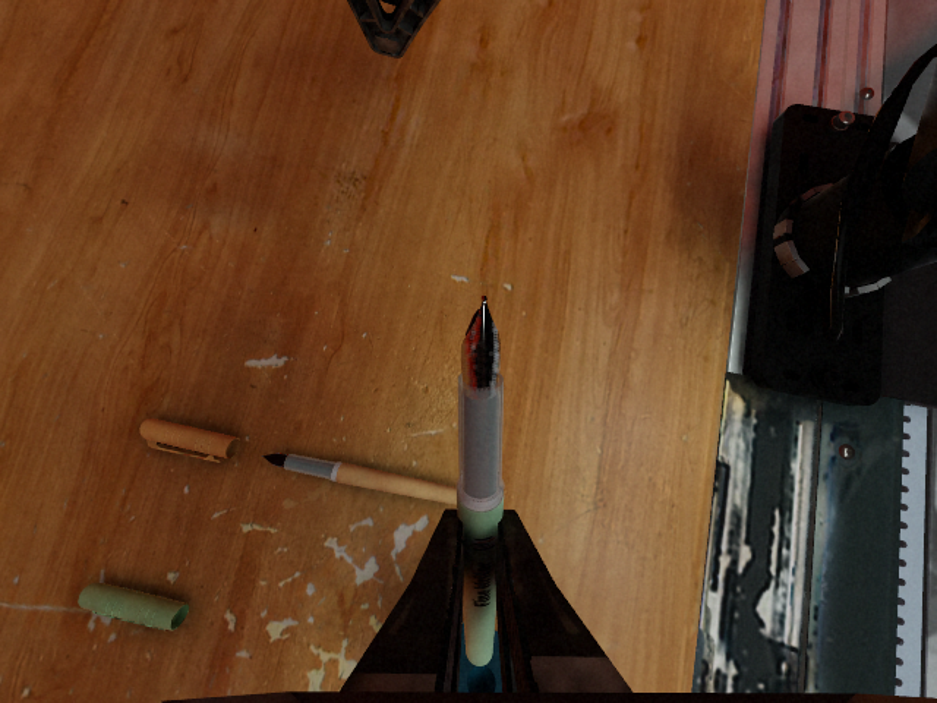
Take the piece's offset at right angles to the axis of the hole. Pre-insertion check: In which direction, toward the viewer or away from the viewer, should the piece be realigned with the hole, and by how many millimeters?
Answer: Away from the viewer, 2 mm
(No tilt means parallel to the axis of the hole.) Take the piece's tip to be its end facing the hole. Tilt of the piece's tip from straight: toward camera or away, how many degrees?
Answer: Away, 4°
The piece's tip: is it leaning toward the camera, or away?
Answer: away
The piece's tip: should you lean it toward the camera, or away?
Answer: toward
